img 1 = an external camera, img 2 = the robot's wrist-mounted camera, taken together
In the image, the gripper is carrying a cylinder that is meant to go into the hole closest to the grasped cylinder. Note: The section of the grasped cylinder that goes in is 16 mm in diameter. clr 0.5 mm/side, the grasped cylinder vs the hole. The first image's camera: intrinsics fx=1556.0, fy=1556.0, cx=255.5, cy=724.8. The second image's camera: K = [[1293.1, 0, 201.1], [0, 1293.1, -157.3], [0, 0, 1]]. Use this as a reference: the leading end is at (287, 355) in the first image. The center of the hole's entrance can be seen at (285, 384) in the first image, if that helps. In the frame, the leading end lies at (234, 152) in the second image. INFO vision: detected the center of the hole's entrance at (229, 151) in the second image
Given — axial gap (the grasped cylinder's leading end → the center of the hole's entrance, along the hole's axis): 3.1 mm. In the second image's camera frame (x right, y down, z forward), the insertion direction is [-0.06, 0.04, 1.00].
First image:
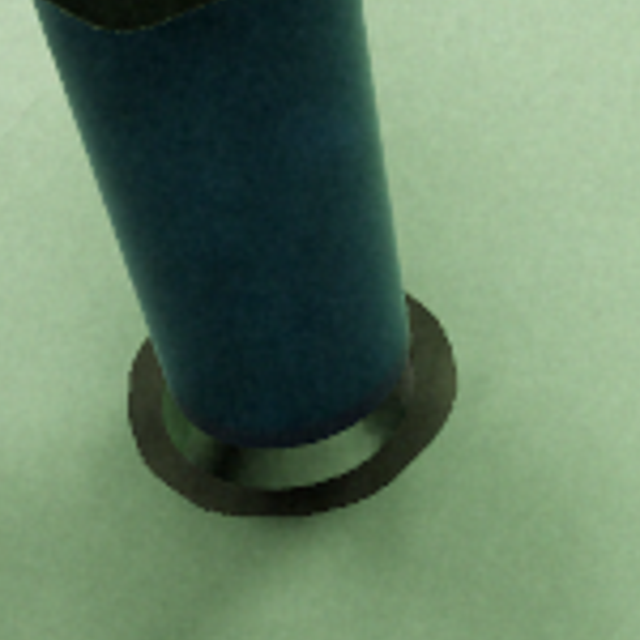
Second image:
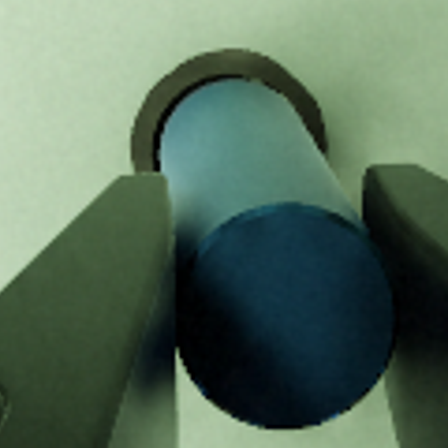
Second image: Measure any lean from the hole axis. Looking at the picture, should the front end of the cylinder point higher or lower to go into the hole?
lower
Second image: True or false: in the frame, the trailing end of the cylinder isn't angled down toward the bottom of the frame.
False
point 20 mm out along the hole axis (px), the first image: (239, 146)
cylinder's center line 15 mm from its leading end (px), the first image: (244, 175)
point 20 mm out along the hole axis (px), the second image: (245, 193)
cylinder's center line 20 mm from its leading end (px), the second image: (250, 202)
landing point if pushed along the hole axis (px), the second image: (231, 147)
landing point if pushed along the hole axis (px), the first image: (293, 387)
